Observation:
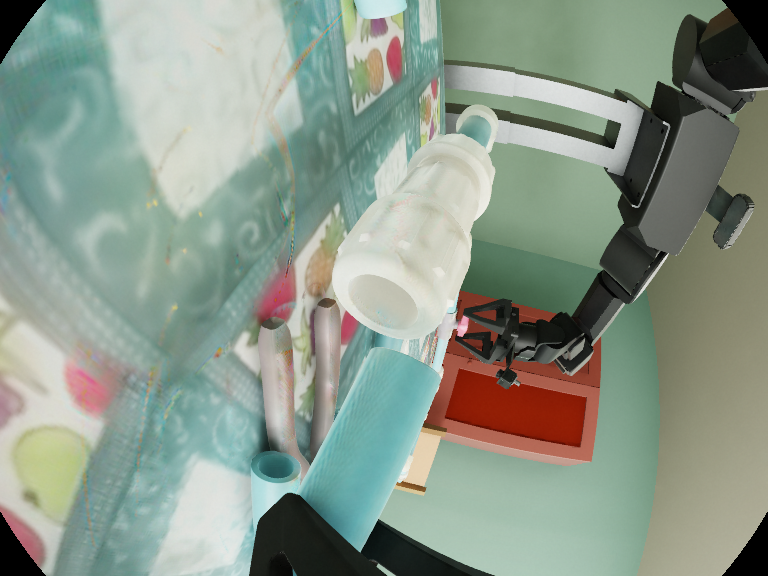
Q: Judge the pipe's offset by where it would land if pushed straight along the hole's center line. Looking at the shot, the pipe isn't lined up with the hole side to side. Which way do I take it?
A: Left

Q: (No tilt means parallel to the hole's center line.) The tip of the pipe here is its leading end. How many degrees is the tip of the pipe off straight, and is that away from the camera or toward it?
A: 10°, toward the camera

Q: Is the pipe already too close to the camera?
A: No
